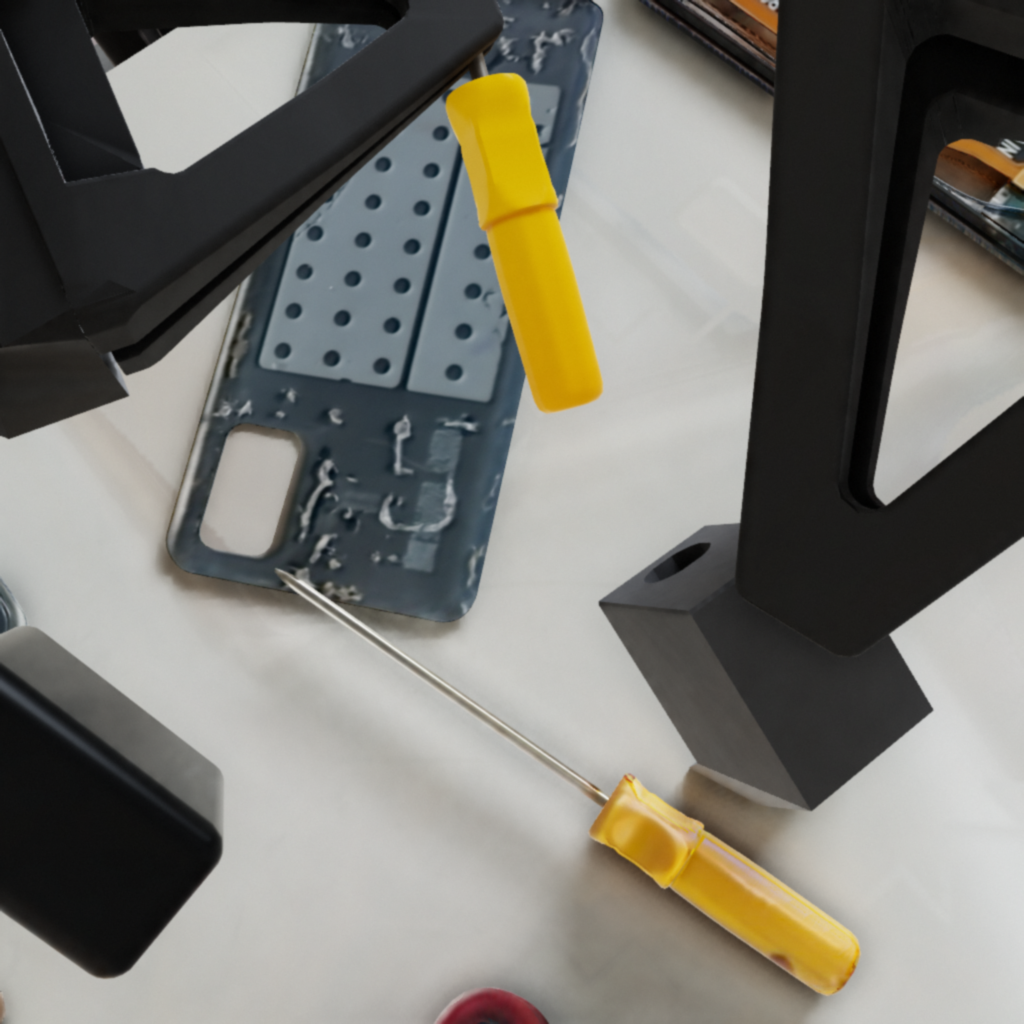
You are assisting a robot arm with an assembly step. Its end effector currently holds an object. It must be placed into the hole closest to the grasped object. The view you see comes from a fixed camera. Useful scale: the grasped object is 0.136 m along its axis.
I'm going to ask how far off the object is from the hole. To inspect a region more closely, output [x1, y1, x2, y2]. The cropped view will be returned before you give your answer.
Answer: [350, 210, 850, 710]
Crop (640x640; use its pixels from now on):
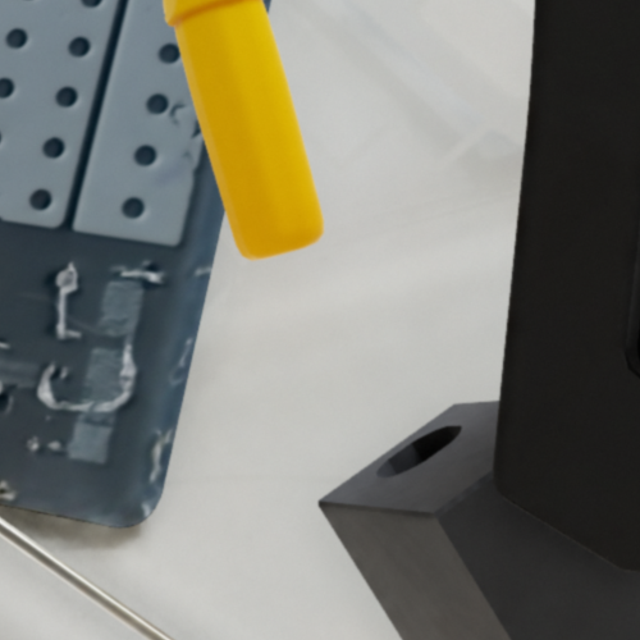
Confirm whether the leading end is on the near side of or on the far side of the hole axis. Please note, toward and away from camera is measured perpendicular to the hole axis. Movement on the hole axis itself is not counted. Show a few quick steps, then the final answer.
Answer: Leading end at (285, 253), hole at (418, 451)
Gap along the axis ≈ 30.7 mm
Pushed straight in, it lands at (412, 460)
Its miss has a component of 4.7 px to the near side
Scale that way ≈ 1.81 px/mm
Offset = 4.7 / 1.81 = 2.6 mm
=> near side
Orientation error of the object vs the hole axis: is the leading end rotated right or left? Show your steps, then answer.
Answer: Leading end at (285, 253)
20 mm back along its center line: (241, 96)
If it were straight, that would be at (200, 114)
The difference has a component of 44.3 px right
At about 8.2 px/mm, that's 44.3 / 8.2 = 5.4 mm
Its rear end leans asin(5.4 / 20) = 16° that way, so its leading end points left
=> left
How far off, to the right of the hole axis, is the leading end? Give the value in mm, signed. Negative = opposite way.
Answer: -1.2
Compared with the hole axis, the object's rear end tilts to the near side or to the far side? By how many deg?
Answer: 4° to the far side
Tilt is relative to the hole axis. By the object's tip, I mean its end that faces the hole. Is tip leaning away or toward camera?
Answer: toward
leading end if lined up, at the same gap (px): (293, 247)
